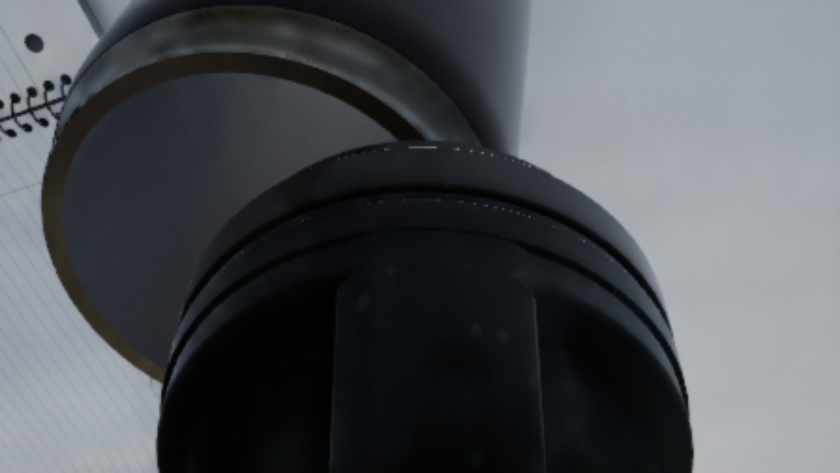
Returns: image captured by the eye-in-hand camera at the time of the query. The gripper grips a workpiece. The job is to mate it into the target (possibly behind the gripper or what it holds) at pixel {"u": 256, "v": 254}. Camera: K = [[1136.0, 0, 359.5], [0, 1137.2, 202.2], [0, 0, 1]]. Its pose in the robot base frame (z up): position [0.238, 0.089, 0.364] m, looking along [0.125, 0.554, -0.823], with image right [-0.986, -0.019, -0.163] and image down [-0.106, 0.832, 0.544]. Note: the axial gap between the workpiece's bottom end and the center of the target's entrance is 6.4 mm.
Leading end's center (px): [421, 317]
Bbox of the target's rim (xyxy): [62, 71, 459, 407]
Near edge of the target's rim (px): [297, 81]
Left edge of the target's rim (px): [60, 196]
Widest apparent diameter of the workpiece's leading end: 418 px
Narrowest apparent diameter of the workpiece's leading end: 319 px
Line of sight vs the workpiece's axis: 41°
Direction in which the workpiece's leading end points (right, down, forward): [0.05, -0.57, 0.82]
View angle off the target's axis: 39°
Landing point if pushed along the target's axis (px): [425, 293]
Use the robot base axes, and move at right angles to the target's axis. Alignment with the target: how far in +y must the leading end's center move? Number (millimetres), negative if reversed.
-4.2
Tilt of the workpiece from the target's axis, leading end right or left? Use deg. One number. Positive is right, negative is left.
-7
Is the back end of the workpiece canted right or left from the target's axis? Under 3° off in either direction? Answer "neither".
Right
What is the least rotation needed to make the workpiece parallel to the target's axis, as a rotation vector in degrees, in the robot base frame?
[1, 7, 0]
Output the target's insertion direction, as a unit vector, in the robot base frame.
[0.00, 0.00, -1.00]
